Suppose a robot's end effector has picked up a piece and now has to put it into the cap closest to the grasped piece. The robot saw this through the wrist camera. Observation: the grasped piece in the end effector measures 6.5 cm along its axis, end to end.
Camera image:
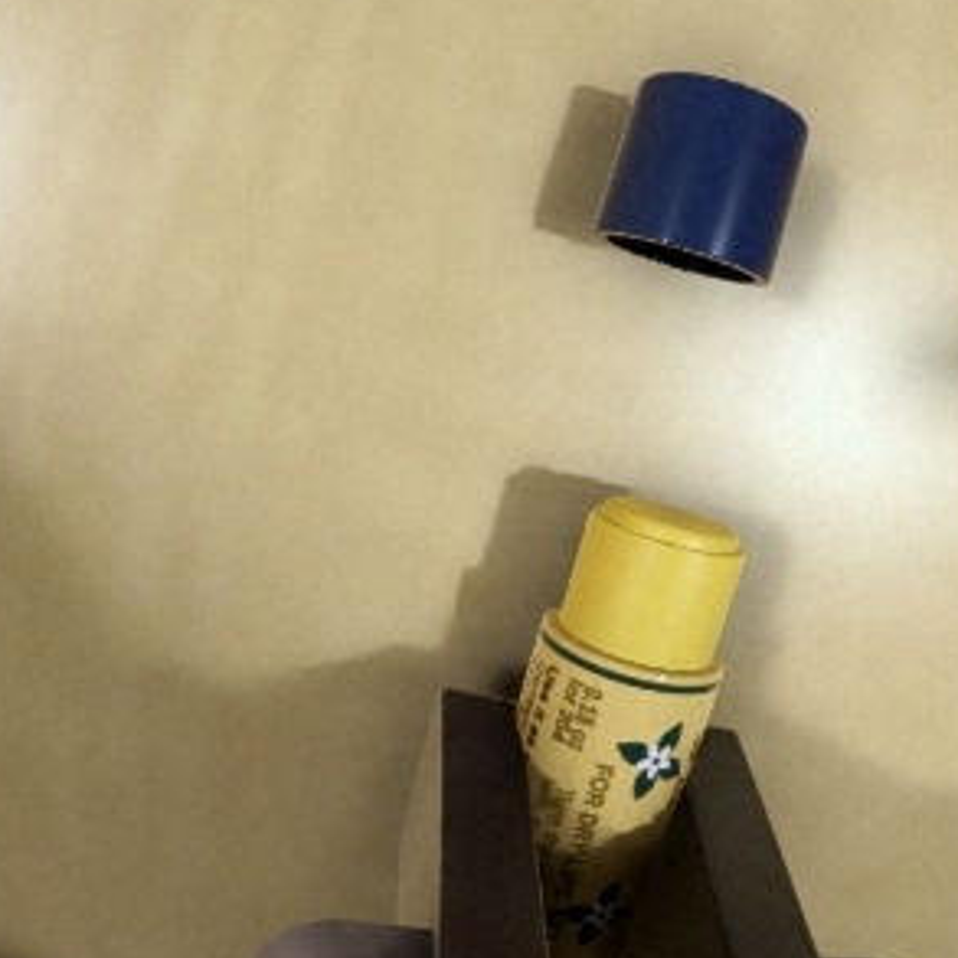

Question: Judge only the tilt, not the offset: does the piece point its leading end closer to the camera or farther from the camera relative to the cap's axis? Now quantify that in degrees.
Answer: 1° farther

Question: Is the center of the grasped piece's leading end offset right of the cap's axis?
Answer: yes

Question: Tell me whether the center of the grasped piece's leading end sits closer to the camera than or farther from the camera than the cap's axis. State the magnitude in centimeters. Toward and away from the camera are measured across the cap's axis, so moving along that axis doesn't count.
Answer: Hard to tell from this view: probably between 0.3 cm closer and 0.6 cm farther. I'd look again from closer, or from another side.

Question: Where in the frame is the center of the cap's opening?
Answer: (680, 259)

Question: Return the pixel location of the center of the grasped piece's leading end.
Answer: (673, 514)

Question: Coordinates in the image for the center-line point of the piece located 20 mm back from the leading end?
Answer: (607, 727)

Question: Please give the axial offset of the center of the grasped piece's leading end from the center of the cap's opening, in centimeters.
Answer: 2.1

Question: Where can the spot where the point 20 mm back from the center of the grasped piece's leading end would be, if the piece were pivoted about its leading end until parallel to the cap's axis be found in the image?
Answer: (607, 726)

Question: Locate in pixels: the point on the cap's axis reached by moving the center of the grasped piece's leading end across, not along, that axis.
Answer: (612, 493)

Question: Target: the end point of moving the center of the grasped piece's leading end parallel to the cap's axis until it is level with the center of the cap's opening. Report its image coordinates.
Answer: (743, 275)
